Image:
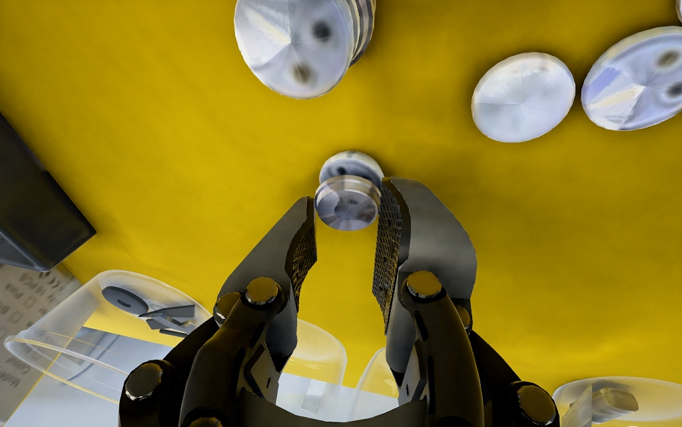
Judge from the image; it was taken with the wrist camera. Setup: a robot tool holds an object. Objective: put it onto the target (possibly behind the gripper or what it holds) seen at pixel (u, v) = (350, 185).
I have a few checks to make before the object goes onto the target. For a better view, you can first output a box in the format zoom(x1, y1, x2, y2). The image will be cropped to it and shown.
zoom(270, 130, 400, 260)
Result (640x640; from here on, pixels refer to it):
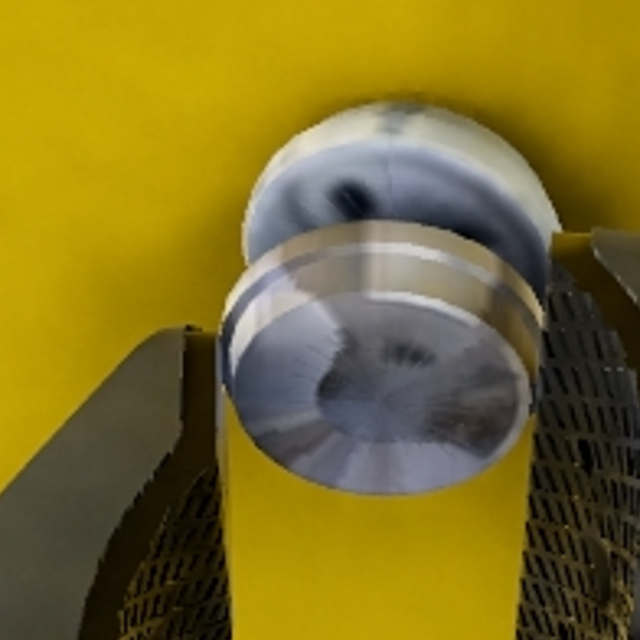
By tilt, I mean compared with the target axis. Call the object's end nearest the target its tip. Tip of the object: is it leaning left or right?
Left.
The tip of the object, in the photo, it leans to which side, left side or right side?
left
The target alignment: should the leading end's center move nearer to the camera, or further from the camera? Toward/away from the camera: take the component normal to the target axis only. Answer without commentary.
nearer
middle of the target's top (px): [397, 272]
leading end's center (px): [383, 340]
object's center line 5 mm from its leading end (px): [381, 386]
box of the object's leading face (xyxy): [221, 215, 547, 448]
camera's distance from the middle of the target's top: 13.1 cm
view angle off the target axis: 42°
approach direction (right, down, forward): [0.23, -0.69, 0.68]
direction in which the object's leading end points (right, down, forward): [0.05, -0.74, 0.68]
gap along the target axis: 3.8 mm
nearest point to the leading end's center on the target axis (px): [387, 303]
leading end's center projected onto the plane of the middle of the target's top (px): [394, 308]
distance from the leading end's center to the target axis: 3.9 mm
